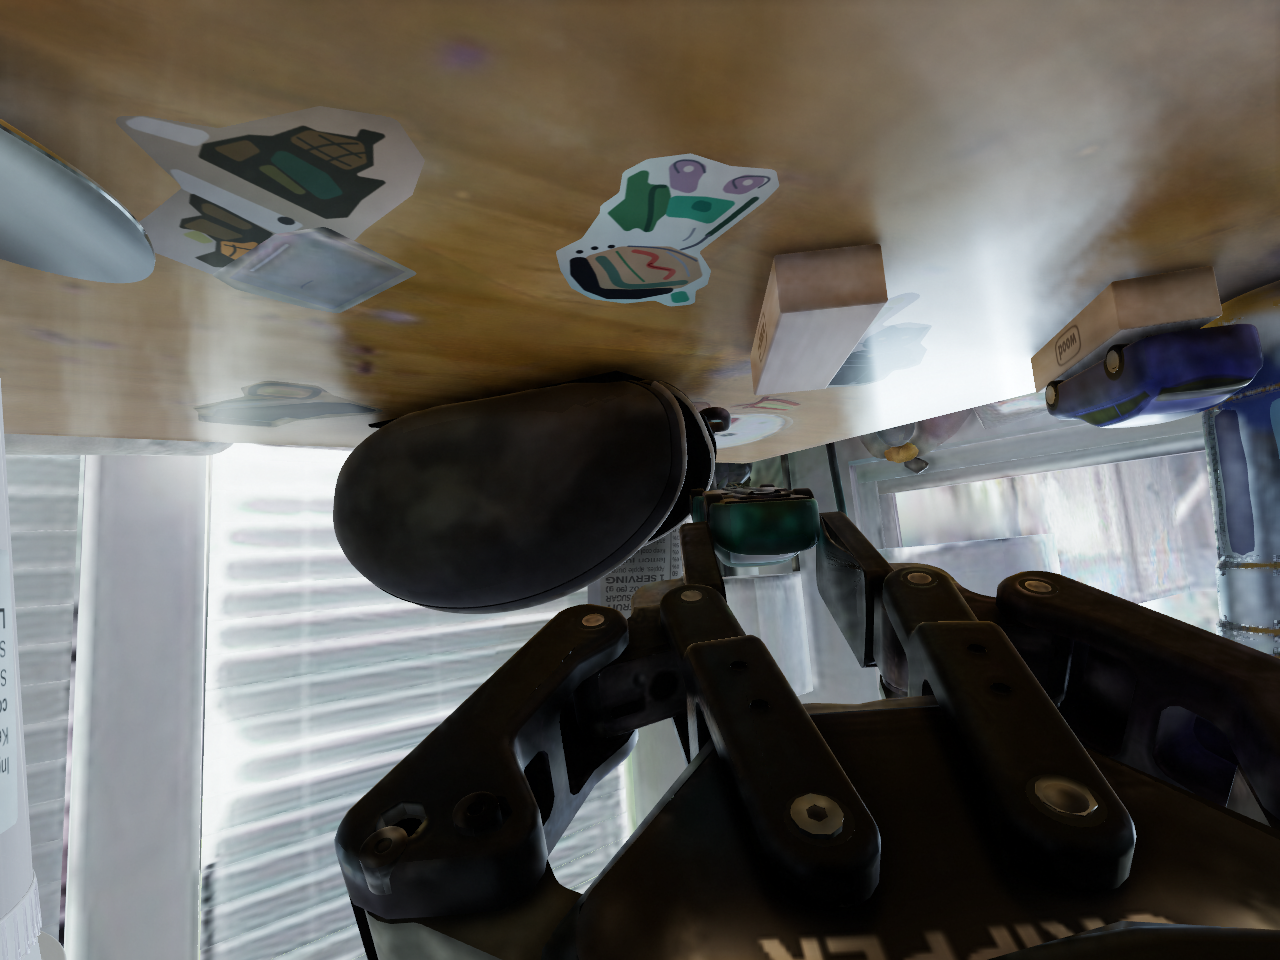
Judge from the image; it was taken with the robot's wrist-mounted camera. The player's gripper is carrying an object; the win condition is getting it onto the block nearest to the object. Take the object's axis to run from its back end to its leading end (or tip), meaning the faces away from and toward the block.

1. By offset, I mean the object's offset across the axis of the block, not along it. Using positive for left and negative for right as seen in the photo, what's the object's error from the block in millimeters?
+21.4 mm
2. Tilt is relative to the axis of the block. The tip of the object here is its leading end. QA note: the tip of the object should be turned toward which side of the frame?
Left
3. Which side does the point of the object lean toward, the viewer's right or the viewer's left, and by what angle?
The viewer's right, 2°
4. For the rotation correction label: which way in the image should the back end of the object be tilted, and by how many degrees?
Right, 2°
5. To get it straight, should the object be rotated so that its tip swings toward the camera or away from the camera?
Away from the camera
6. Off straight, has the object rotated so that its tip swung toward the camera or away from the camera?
Toward the camera
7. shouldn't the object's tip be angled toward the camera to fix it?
no
